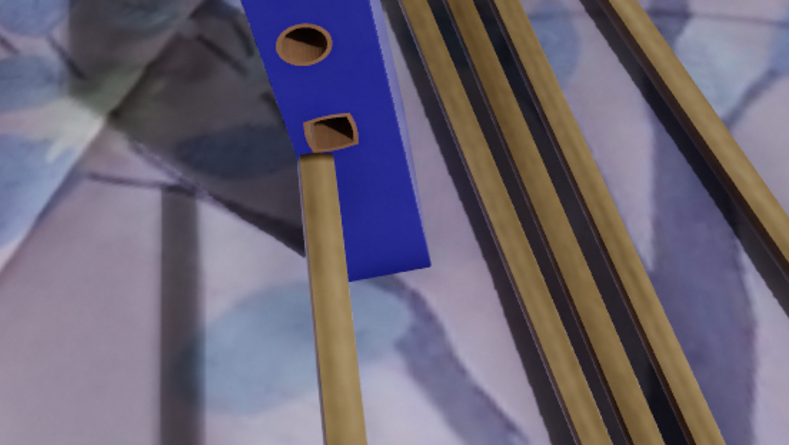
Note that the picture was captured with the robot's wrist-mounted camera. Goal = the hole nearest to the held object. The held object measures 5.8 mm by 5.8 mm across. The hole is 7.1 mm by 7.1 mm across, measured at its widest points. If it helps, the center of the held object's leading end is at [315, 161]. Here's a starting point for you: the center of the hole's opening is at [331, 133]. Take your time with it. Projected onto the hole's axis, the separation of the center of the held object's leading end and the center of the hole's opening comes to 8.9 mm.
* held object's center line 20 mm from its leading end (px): [326, 261]
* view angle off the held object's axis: 48 degrees
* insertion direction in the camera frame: [-0.09, -0.82, 0.56]
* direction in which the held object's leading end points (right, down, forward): [-0.09, -0.81, 0.58]
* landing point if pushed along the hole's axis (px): [311, 120]
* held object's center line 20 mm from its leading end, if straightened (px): [326, 263]
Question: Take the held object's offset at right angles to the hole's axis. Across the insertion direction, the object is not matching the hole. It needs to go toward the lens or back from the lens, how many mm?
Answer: Back from the lens, 3.6 mm.
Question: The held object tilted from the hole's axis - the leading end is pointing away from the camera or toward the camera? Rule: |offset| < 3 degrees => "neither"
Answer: neither
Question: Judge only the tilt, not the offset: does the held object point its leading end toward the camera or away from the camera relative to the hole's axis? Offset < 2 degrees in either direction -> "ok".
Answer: ok
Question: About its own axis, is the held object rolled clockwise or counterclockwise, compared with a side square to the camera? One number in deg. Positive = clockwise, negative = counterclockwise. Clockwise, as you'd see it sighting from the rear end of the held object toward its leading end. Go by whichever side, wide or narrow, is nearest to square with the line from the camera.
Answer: 5
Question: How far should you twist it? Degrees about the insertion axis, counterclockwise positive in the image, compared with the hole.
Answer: +13
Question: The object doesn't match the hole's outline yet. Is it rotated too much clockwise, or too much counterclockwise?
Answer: It's rotated too much clockwise.
